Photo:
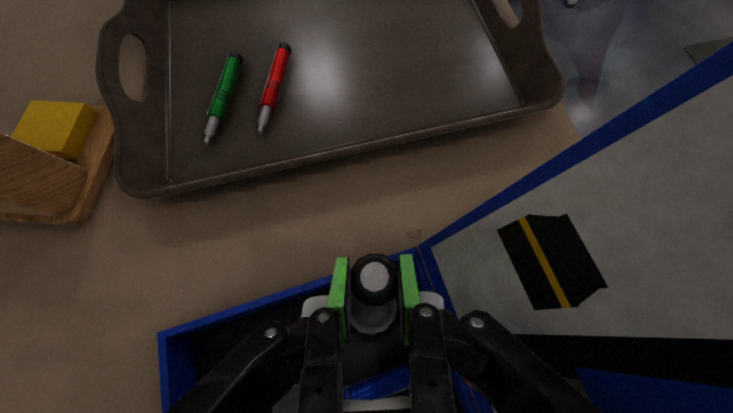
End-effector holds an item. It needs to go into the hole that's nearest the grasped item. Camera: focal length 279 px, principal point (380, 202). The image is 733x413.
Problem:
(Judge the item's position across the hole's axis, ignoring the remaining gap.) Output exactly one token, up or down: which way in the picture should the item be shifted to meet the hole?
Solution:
down
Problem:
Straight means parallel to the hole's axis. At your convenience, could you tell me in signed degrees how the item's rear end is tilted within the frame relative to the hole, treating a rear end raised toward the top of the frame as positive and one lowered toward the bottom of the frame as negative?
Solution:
+3.4°
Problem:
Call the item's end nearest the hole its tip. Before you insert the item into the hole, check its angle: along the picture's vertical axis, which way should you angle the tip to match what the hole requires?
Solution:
Up
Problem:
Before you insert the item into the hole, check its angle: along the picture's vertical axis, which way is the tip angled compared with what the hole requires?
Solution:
Down
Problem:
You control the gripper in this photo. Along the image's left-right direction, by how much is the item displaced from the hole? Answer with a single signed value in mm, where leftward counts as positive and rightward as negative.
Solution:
-4.2 mm
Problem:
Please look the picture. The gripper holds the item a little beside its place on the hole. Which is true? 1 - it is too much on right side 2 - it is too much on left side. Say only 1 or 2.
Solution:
1
